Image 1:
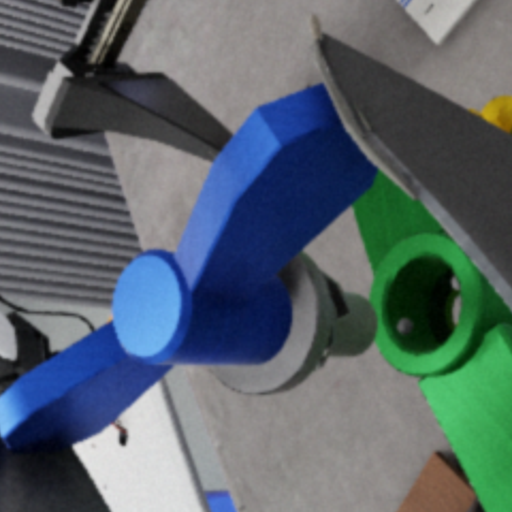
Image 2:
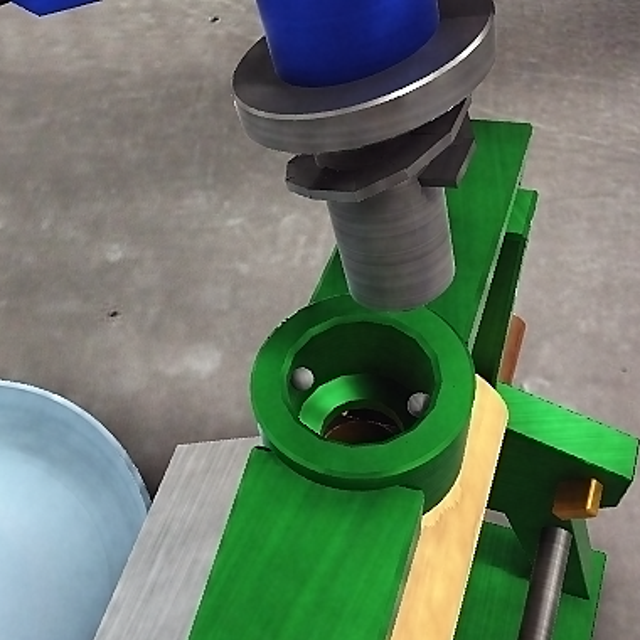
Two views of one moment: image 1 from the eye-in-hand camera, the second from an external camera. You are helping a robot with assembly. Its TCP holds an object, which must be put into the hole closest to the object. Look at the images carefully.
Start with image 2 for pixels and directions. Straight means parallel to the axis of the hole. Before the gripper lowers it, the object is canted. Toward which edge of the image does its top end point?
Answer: Left

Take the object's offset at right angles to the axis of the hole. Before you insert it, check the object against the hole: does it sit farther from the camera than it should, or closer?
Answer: Farther

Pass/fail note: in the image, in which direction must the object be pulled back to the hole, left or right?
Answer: Left

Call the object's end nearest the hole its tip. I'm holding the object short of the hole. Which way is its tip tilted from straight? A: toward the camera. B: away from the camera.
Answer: A
